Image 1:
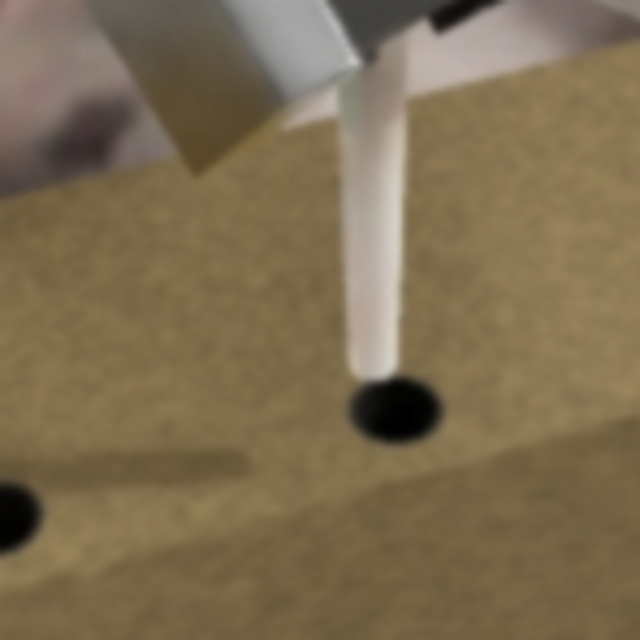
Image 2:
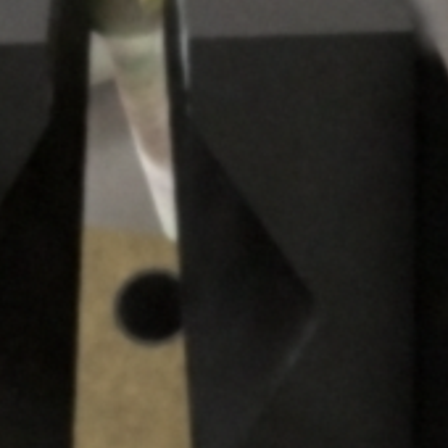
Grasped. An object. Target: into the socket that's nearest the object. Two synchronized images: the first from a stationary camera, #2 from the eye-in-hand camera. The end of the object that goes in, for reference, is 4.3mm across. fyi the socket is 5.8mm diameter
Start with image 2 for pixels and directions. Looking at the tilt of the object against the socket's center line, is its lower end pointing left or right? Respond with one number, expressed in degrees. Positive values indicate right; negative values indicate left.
-1

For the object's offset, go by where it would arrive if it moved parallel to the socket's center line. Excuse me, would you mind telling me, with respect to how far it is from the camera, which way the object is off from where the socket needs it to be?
Too far from the camera

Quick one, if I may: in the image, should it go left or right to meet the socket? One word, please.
left

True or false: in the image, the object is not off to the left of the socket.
True
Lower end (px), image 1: [373, 363]
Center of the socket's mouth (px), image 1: [395, 409]
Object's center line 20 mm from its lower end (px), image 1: [368, 142]
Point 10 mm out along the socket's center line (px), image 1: [393, 310]
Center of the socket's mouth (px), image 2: [154, 306]
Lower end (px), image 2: [183, 224]
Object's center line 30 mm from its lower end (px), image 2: [137, 29]
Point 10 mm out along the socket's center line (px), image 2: [138, 260]
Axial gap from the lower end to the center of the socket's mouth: 9.4 mm
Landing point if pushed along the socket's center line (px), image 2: [196, 269]
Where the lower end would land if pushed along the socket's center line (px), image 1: [376, 456]
